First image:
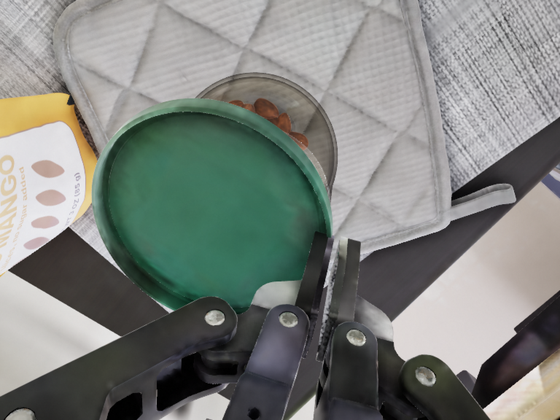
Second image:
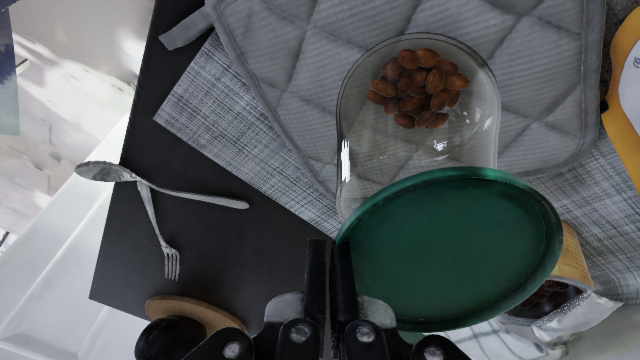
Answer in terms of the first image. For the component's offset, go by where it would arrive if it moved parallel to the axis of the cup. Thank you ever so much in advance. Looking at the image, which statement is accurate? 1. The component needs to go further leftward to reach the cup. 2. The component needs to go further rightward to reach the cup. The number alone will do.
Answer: 2
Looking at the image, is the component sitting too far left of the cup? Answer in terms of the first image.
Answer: Yes
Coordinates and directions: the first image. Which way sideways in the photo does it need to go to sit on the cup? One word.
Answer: right
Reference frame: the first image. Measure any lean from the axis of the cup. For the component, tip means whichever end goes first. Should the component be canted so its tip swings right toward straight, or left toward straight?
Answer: Left
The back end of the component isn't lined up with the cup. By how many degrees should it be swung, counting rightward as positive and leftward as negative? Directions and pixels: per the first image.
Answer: +9°
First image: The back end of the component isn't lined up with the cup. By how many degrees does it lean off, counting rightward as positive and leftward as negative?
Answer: -9°
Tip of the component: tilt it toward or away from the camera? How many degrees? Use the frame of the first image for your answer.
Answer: Away, 12°
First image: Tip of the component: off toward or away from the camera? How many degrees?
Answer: Toward, 12°
